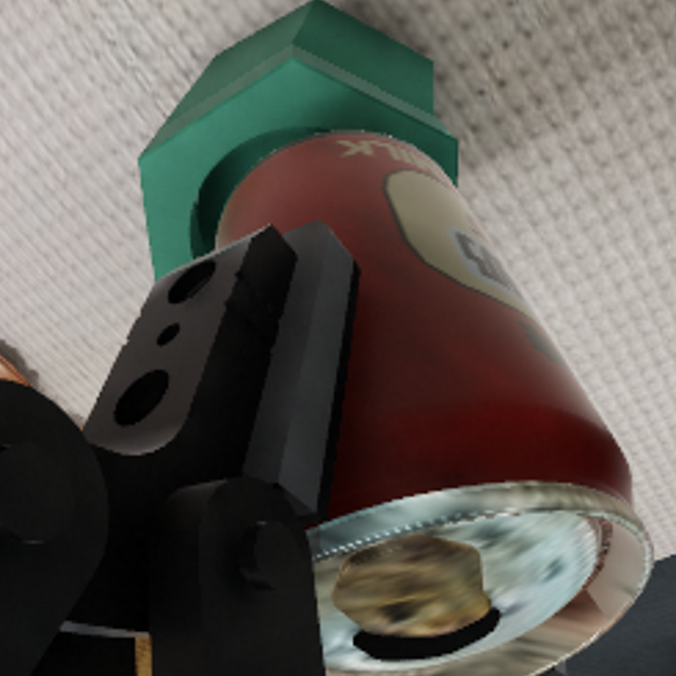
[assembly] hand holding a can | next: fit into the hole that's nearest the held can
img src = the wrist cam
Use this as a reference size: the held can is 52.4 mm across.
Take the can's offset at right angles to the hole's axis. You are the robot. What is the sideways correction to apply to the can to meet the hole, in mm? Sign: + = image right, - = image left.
-8.3 mm
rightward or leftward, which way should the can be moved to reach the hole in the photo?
leftward
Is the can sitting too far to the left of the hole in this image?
No
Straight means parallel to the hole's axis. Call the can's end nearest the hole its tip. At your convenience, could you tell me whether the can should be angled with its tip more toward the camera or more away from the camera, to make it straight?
Away
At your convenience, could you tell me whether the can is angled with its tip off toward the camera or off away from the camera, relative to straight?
Toward
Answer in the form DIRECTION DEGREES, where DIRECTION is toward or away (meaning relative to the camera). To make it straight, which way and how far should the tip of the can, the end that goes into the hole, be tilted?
away 6
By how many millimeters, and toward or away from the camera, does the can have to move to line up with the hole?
4.9 mm away from the camera.
